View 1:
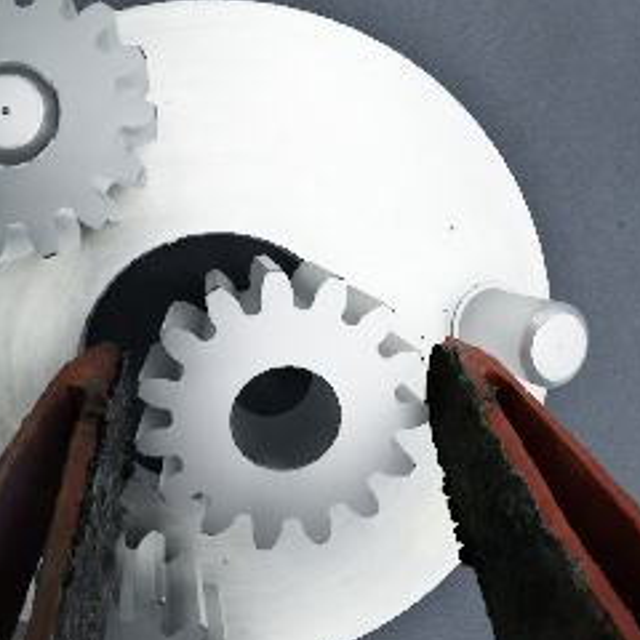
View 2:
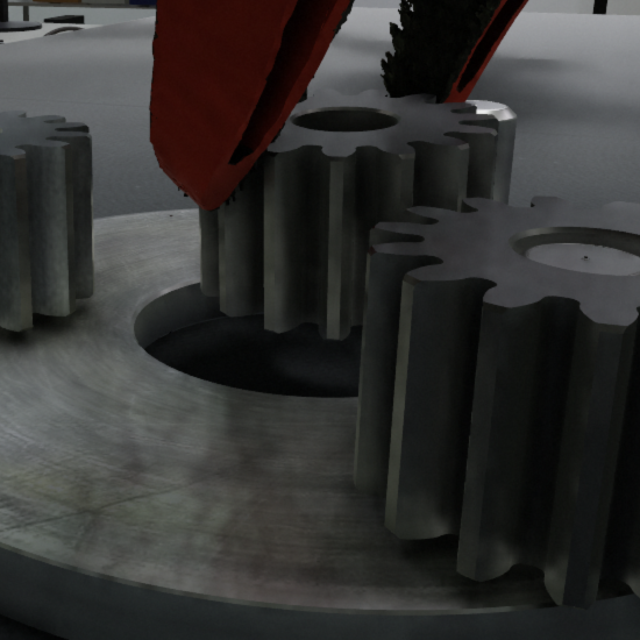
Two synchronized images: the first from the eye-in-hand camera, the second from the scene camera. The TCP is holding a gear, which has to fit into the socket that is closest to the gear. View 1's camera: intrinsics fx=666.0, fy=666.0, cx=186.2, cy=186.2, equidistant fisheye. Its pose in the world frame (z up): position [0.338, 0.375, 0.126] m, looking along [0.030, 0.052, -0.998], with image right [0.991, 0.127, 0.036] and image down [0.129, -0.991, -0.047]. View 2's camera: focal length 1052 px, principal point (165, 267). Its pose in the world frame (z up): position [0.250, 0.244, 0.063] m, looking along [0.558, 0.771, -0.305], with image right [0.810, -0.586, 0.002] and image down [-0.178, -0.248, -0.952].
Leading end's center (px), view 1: (269, 375)
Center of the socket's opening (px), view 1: (218, 373)
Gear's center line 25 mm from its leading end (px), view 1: (285, 419)
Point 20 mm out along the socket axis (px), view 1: (229, 404)
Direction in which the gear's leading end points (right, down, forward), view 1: [0.03, 0.03, 1.00]
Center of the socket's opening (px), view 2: (305, 323)
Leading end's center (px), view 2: (340, 282)
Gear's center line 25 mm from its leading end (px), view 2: (344, 120)
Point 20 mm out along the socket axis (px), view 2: (311, 190)
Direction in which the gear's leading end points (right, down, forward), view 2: [0.04, 0.93, 0.36]
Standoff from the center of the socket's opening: 4 mm
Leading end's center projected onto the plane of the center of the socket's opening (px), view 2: (339, 309)
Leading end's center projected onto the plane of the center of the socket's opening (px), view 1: (265, 370)
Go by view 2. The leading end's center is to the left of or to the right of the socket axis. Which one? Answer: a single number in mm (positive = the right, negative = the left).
5
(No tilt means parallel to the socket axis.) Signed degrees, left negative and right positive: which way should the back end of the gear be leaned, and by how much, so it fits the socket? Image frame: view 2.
+1.6°
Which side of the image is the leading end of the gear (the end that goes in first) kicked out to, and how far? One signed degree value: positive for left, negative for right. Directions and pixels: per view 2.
-1.6°
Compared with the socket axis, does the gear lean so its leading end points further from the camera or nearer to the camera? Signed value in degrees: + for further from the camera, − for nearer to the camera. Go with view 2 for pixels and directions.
3.6
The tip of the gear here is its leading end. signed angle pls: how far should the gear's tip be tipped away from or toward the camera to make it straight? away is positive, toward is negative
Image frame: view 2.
-3.6°
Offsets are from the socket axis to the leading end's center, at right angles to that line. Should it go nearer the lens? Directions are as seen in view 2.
Yes
